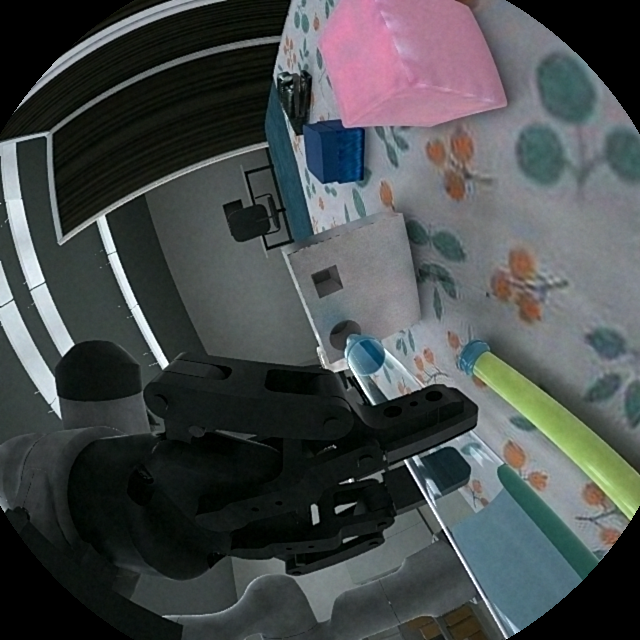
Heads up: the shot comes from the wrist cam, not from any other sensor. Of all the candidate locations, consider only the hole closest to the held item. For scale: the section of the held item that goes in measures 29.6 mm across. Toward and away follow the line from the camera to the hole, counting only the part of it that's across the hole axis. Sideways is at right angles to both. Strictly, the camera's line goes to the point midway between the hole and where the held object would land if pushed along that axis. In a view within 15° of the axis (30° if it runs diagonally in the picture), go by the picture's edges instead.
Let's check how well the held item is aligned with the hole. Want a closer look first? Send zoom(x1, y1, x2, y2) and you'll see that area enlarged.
zoom(300, 300, 440, 440)
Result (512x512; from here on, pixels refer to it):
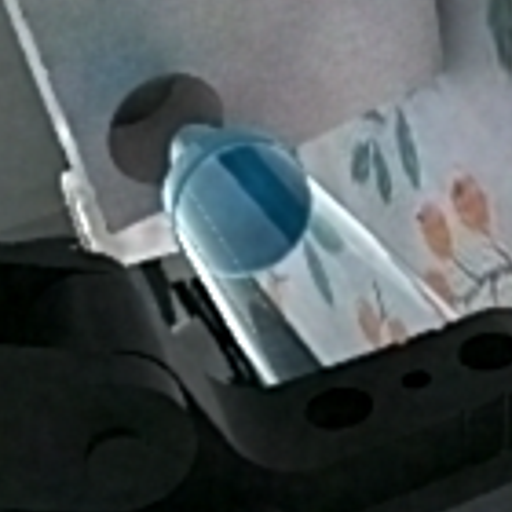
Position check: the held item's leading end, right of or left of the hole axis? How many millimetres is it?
right, 2.7 mm
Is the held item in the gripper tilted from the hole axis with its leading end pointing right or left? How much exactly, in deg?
0°
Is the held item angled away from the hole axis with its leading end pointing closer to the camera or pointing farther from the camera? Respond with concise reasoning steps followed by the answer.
If it were straight, the held item would be seen about 37° from end-on
It's seen about 22° from end-on
Its rear end leans 37 - 22 = 15° closer to the camera, so its leading end points farther from the camera
Answer: farther
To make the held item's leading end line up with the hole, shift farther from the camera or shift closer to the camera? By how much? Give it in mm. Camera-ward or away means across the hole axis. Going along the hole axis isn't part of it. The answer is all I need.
closer, 7.9 mm
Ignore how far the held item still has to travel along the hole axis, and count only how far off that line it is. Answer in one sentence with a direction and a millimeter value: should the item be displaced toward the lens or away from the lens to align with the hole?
It should be displaced 7.9 mm toward the lens.
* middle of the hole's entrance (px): (167, 130)
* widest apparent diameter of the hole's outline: 125 px
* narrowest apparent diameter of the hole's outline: 101 px
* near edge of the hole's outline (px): (134, 89)
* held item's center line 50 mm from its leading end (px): (251, 218)
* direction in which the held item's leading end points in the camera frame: [-0.12, -0.22, 0.97]
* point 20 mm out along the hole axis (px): (197, 169)
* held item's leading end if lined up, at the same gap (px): (169, 133)
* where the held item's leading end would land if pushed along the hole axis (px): (191, 143)
